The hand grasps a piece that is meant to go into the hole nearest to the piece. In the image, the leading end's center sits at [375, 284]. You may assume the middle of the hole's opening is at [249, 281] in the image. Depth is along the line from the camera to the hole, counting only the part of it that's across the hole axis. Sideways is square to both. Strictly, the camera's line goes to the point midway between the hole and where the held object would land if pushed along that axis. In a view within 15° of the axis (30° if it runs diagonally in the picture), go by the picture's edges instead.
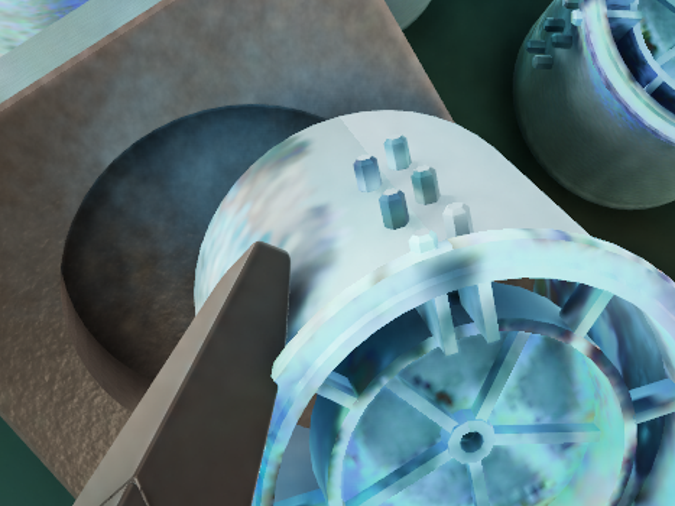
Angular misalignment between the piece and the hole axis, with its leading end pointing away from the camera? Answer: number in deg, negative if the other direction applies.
0
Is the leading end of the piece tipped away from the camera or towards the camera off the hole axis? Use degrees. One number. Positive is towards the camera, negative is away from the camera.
0
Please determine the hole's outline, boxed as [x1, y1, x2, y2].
[60, 105, 424, 441]
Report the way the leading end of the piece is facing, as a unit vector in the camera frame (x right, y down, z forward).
[-0.28, -0.39, 0.88]
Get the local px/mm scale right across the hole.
6.8
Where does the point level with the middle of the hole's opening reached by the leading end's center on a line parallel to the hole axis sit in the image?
[357, 254]
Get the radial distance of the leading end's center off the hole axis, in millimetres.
17 mm
